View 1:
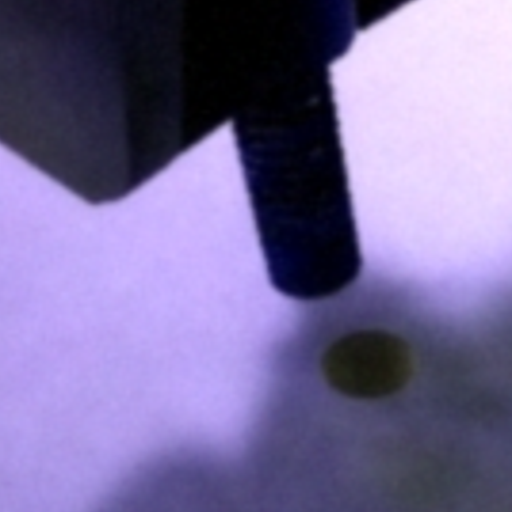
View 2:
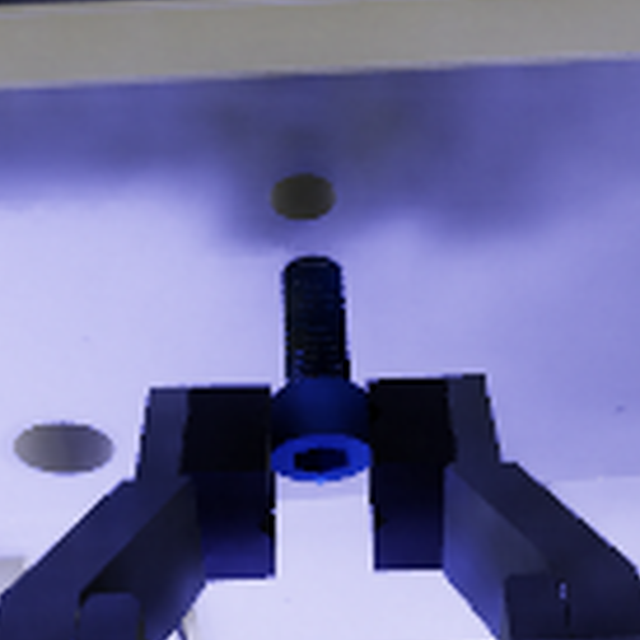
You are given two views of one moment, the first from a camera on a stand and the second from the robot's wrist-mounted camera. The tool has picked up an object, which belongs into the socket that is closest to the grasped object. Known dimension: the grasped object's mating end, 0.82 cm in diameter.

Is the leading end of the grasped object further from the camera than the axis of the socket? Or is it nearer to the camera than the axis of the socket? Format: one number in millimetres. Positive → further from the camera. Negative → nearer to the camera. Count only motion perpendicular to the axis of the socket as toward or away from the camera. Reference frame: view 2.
+4.4
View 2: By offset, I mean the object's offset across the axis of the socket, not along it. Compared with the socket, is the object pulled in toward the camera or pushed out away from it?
Pushed out
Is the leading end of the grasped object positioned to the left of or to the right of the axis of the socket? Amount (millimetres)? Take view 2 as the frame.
Right, 0.7 mm
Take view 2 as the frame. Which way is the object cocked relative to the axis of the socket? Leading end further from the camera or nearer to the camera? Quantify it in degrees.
Nearer, 4.3°
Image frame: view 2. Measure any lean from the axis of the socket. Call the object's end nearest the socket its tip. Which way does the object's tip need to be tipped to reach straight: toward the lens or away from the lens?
Away from the lens, by 4.3°.
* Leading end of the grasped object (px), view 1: x=316, y=273
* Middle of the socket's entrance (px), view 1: x=369, y=362
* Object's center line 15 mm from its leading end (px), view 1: x=283, y=111
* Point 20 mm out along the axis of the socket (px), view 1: x=350, y=177
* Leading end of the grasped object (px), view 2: x=312, y=270
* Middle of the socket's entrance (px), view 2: x=303, y=198
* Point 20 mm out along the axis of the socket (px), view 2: x=309, y=314
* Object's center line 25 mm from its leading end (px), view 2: x=319, y=437
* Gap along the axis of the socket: 9.2 mm
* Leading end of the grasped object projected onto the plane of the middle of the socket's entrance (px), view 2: x=309, y=219
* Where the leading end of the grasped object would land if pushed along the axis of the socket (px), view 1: x=327, y=349
